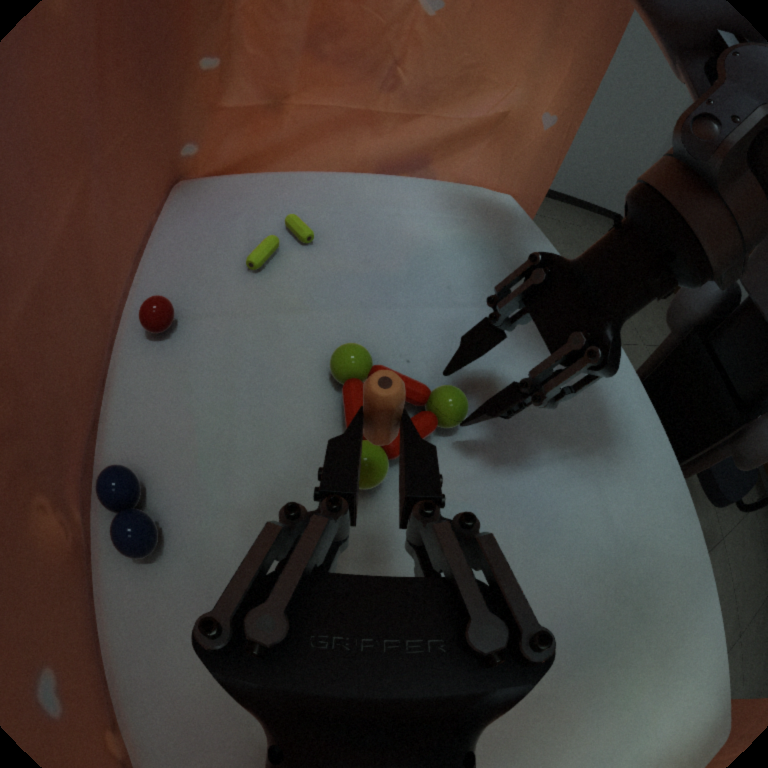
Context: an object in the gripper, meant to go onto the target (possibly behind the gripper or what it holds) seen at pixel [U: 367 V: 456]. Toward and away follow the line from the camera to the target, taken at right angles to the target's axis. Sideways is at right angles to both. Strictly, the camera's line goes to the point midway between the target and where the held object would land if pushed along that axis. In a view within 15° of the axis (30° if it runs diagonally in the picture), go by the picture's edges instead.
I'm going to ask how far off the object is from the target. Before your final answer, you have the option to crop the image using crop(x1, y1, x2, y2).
crop(320, 400, 420, 500)
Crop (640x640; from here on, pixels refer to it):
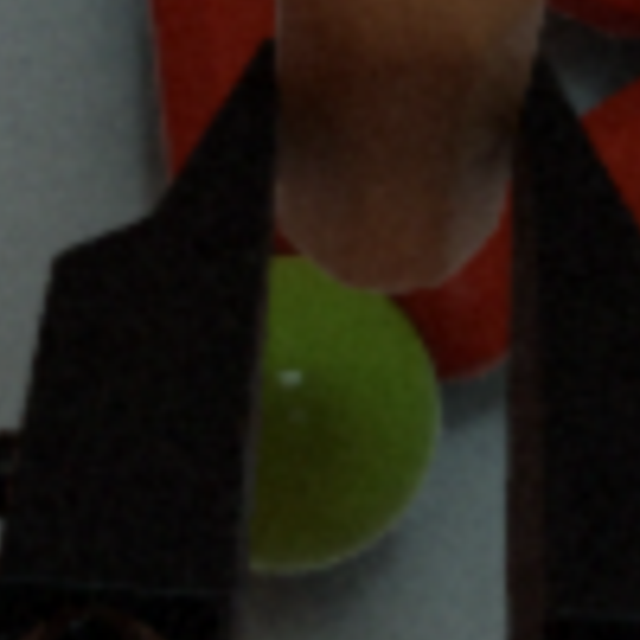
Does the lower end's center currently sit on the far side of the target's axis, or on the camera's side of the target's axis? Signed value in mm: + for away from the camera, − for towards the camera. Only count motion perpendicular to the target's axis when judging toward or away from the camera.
-3.0
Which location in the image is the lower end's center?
(373, 335)
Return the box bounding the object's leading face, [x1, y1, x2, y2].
[215, 193, 529, 484]
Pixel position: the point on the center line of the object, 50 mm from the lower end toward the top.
(396, 87)
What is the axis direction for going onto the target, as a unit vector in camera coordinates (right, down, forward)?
[-0.19, 0.52, 0.83]
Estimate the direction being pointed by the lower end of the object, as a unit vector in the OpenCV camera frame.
[-0.05, 0.53, 0.84]
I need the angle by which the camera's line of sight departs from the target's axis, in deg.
22°
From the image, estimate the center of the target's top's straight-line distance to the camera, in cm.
23.2 cm
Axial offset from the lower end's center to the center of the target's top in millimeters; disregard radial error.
20.2 mm
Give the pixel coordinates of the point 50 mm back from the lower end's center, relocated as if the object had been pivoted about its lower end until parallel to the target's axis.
(493, 94)
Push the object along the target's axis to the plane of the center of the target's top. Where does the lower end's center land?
(337, 405)
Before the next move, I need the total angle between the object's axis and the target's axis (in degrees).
8°
